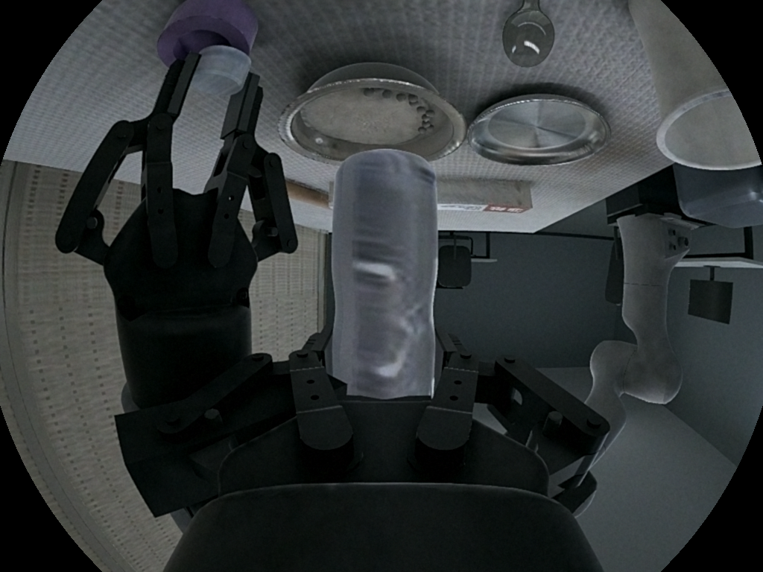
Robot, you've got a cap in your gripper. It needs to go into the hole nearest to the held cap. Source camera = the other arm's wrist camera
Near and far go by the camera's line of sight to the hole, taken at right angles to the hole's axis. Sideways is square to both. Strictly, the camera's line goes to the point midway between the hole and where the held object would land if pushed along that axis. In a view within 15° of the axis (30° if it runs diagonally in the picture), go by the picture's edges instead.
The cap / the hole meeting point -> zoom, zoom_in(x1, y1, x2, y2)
zoom_in(140, 0, 310, 170)
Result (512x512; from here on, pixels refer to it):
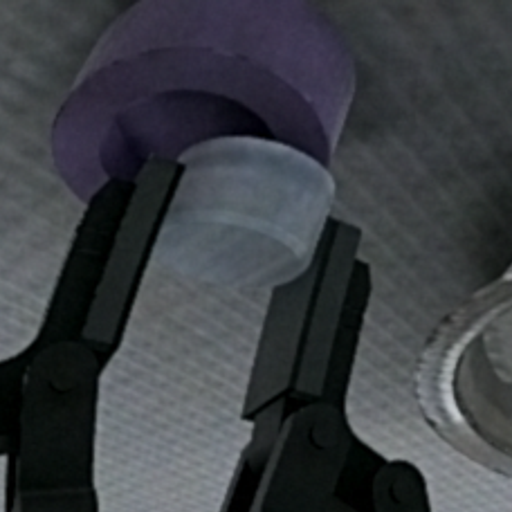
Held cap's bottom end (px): (255, 180)
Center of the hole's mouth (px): (186, 154)
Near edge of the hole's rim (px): (209, 91)
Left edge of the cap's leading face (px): (176, 163)
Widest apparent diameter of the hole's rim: 179 px
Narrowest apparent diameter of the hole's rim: 121 px
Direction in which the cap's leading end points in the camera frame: [0.19, -0.96, -0.20]
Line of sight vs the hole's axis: 49°
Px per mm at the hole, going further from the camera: 3.5
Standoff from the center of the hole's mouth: 3.4 mm
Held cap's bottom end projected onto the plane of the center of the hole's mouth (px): (259, 167)

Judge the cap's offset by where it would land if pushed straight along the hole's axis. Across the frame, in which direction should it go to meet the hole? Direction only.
left

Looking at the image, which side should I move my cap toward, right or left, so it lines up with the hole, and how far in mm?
Left, 14.5 mm

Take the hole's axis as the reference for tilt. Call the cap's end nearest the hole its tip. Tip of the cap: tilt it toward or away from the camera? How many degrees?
Away, 13°

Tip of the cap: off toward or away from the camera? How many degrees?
Toward, 13°

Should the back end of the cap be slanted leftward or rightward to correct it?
It should be slanted rightward.
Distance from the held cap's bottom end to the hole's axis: 14.5 mm
